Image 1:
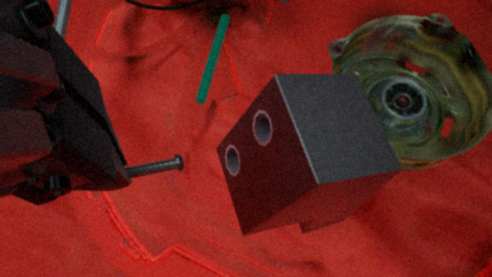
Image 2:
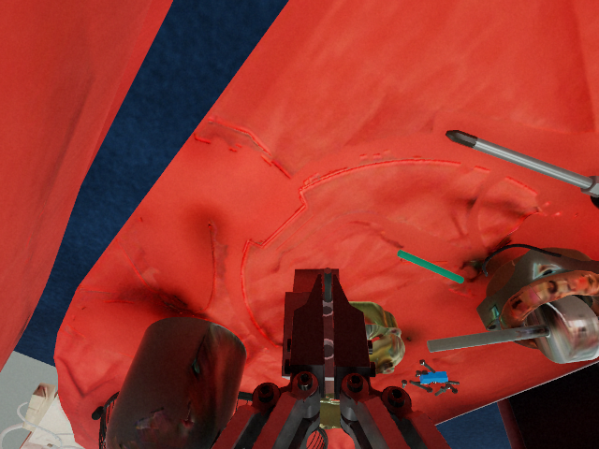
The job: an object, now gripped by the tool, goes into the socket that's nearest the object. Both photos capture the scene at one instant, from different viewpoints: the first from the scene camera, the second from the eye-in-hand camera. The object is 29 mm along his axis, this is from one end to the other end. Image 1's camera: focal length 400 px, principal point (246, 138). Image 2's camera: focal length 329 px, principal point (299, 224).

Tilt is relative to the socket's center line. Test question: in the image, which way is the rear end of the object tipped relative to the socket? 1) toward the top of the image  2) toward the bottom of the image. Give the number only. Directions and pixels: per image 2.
1
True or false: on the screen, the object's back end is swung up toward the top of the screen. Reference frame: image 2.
True
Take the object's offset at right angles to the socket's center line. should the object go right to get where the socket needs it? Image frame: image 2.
no
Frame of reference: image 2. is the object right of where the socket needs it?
yes
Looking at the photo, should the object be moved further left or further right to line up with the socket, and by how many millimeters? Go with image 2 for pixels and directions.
Further left, 1.6 mm
